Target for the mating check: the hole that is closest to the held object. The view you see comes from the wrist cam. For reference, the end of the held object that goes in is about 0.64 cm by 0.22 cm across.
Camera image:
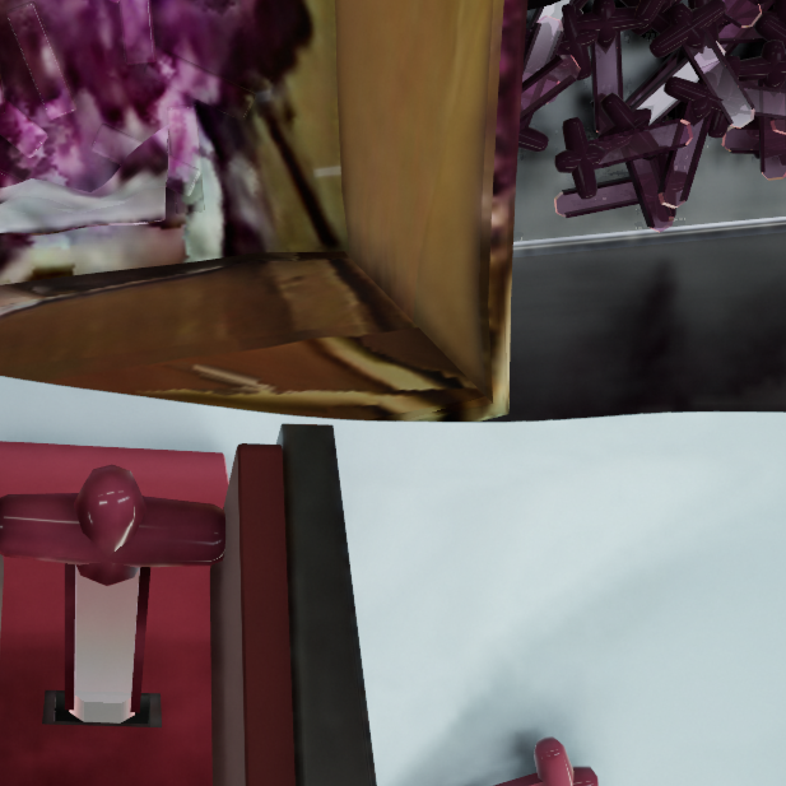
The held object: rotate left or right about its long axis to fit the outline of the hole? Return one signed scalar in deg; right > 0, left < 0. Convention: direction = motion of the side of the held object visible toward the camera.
1
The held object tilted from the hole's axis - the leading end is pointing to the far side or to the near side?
far side
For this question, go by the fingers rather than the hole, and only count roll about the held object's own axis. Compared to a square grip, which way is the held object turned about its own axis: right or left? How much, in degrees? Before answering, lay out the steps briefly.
Across its leading end, its midline runs from (70, 711) to (134, 713)
Square in the fingers, that would run from (70, 712) to (134, 712)
So it's rolled about 2° left
Answer: 2° left
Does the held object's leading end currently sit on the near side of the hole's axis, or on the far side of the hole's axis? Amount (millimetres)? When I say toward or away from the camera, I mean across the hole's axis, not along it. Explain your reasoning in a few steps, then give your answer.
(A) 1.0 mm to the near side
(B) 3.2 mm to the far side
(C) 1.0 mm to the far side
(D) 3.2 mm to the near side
Leading end at (102, 712), hole at (102, 708)
Gap along the axis ≈ 1.7 mm
Pushed straight in, it lands at (101, 729)
Its miss has a component of 20.7 px to the near side
Scale that way ≈ 6.51 px/mm
Offset = 20.7 / 6.51 = 3.2 mm
Answer: D
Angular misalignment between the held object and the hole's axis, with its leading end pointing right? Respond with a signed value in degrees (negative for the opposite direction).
0
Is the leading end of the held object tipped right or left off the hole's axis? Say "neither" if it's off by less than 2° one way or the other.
neither
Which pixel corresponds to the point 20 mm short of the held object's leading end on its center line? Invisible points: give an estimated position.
(107, 575)
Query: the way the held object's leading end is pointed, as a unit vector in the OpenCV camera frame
[-0.07, 0.66, 0.75]
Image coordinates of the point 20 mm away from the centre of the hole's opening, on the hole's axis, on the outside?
(112, 508)
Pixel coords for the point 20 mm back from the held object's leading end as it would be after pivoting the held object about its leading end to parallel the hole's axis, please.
(112, 506)
